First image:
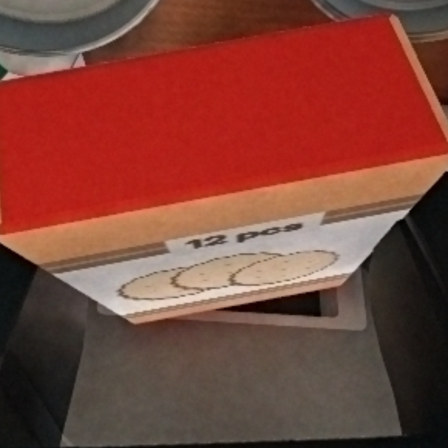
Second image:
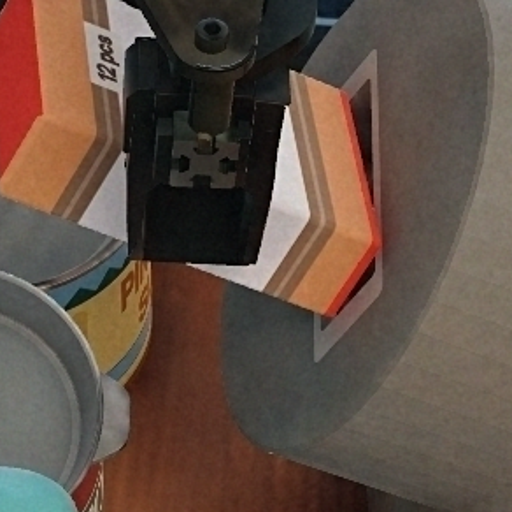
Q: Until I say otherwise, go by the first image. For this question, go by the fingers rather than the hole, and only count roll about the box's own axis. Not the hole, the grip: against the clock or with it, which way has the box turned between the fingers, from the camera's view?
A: against
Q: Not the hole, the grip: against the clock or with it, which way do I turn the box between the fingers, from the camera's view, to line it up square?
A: with
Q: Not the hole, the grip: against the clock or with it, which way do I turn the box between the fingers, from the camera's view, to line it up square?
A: with
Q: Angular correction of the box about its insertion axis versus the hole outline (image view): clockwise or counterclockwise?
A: clockwise
